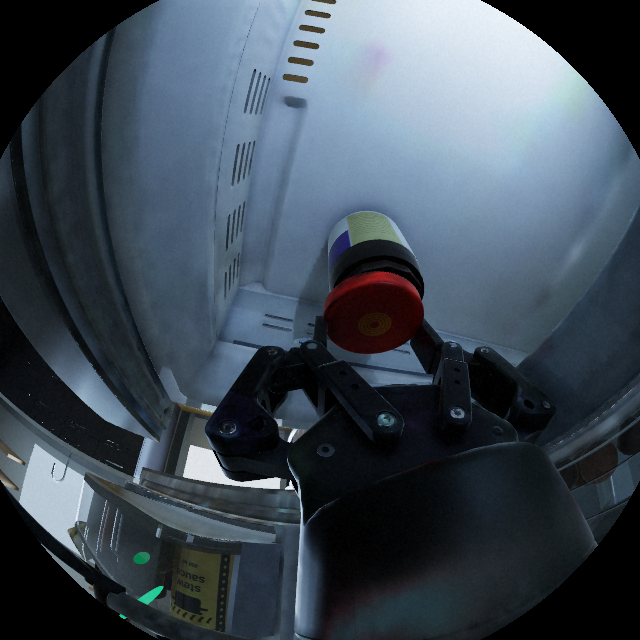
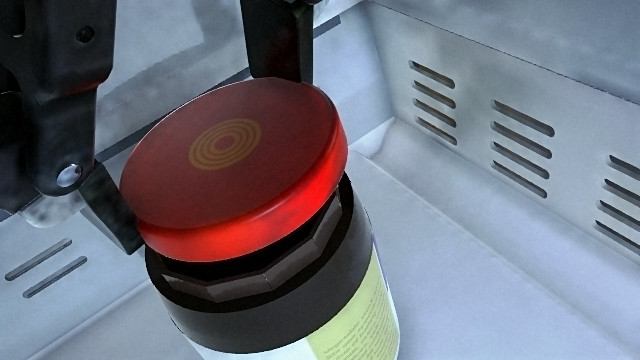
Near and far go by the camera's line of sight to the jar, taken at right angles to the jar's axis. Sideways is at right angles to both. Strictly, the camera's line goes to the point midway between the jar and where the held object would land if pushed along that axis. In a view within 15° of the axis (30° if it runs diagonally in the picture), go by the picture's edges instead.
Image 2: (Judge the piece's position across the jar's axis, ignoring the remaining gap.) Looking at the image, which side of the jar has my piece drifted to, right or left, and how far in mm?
Right, 3.9 mm

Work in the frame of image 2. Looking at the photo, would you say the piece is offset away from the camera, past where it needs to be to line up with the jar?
Yes

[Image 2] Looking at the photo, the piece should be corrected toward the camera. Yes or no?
Yes

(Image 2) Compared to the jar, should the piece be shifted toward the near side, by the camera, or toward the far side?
Toward the near side, 5.1 mm.
